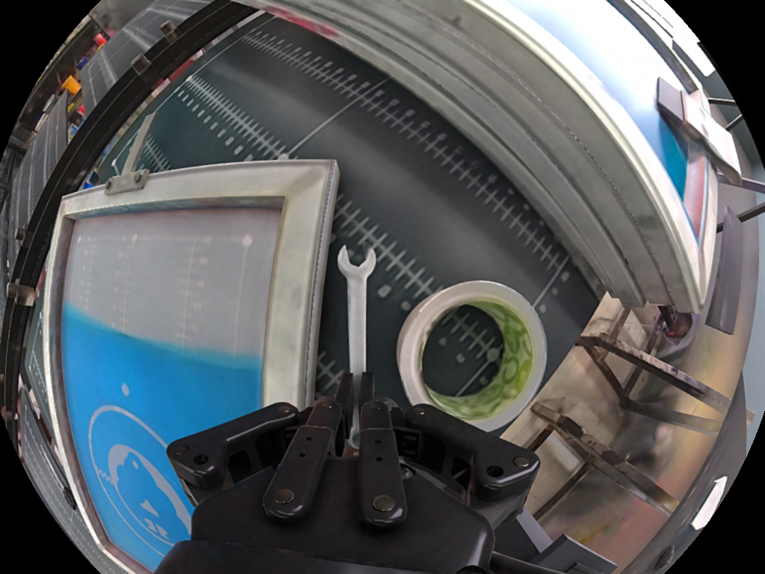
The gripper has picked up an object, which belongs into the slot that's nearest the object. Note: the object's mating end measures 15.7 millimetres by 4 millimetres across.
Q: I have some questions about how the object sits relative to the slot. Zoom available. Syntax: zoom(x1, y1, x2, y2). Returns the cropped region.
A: zoom(300, 350, 450, 500)
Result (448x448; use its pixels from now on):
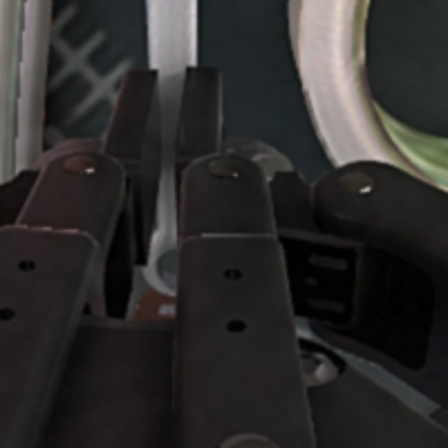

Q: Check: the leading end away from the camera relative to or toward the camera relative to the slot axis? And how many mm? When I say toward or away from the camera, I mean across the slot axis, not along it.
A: toward, 10.6 mm

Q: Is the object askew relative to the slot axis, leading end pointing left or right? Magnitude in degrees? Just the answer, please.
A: 0°

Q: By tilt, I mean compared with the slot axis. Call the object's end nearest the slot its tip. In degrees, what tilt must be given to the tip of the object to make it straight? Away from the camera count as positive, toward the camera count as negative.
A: -10°

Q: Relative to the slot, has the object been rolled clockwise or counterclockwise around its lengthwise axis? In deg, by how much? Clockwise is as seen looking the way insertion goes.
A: counterclockwise, 3°

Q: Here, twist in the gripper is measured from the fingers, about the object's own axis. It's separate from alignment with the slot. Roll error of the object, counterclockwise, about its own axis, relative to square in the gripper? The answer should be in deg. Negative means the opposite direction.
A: 2

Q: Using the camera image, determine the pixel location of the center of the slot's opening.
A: (199, 310)

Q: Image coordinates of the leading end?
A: (179, 291)

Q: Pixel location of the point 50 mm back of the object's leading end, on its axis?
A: (173, 91)

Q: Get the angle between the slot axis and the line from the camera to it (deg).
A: 61°

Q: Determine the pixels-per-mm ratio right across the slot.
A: 4.3

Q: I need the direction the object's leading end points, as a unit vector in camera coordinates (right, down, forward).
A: [0.00, 1.00, 0.07]

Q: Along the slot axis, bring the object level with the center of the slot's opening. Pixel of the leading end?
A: (181, 332)

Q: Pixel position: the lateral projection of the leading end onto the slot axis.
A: (197, 271)
